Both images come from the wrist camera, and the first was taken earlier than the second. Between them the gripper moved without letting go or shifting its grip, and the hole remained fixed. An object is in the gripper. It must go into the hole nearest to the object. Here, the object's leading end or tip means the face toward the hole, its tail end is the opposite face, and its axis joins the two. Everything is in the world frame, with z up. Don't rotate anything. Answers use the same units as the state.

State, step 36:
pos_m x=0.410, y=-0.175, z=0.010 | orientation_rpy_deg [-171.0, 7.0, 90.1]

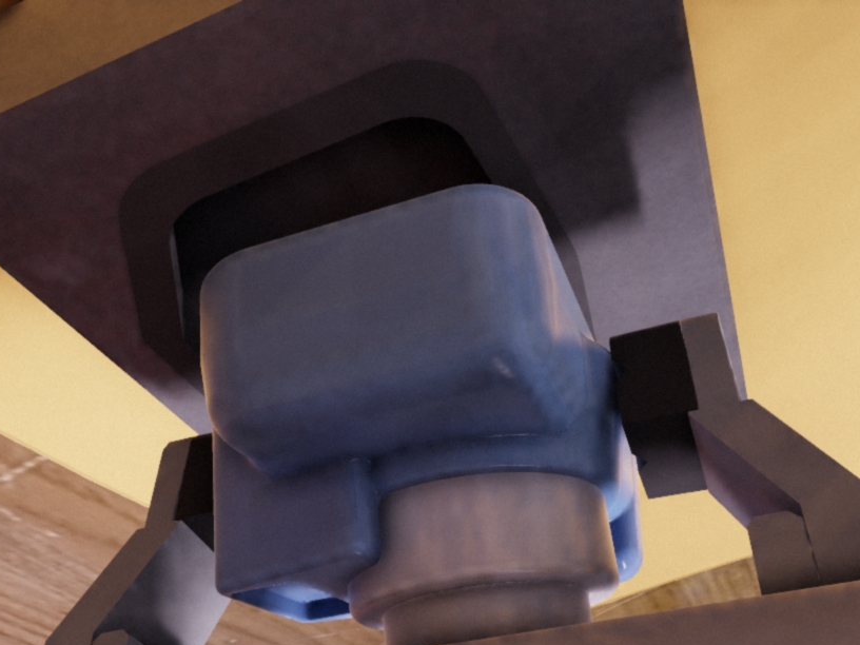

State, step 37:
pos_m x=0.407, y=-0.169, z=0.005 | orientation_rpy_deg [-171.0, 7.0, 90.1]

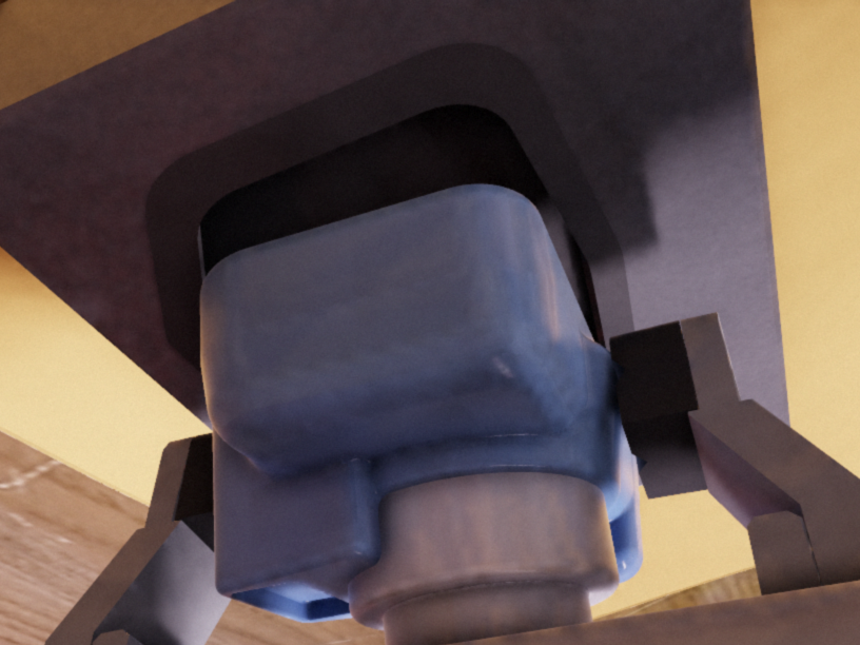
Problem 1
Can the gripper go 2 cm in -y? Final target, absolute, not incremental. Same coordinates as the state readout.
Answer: x=0.407, y=-0.189, z=0.005

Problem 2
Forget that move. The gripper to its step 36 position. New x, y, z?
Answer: x=0.410, y=-0.175, z=0.010
